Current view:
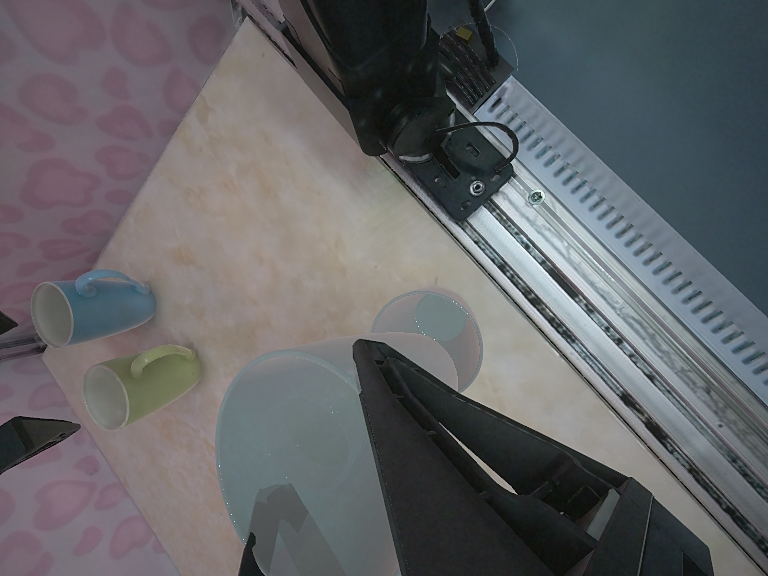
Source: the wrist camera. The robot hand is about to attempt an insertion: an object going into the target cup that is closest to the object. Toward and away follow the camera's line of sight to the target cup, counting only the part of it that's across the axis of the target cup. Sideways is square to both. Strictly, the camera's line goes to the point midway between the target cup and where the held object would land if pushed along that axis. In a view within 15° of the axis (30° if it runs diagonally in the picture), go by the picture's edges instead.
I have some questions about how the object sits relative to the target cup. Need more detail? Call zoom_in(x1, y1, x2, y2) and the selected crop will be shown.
zoom_in(170, 196, 550, 576)
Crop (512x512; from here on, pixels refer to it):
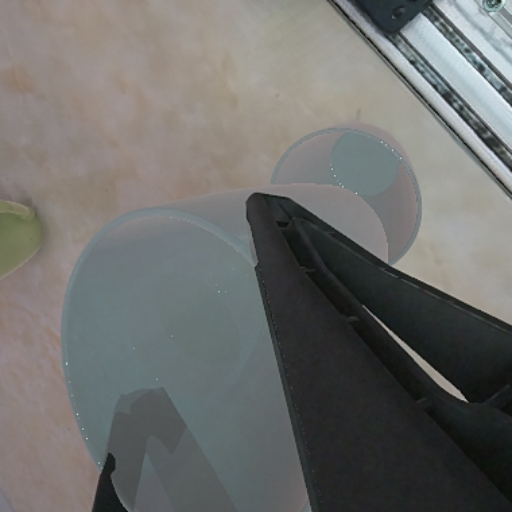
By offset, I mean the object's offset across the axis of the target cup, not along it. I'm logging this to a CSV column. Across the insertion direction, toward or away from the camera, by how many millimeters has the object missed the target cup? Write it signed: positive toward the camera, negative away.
-16.3
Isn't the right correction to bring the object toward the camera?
Yes
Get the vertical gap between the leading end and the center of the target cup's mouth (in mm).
10.9 mm
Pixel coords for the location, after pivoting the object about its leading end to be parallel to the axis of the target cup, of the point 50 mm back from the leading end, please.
[304, 295]
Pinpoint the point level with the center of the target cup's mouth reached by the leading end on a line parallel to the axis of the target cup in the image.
[333, 233]
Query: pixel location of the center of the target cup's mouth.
[340, 204]
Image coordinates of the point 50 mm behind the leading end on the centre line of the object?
[286, 279]
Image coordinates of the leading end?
[329, 242]
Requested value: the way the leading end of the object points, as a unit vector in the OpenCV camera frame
[0.43, 0.00, 0.90]
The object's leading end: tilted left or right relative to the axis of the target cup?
Right
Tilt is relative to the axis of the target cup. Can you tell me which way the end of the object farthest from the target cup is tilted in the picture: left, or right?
Left
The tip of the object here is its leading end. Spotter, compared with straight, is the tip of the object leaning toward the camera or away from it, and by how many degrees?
Away from the camera, 1.6°
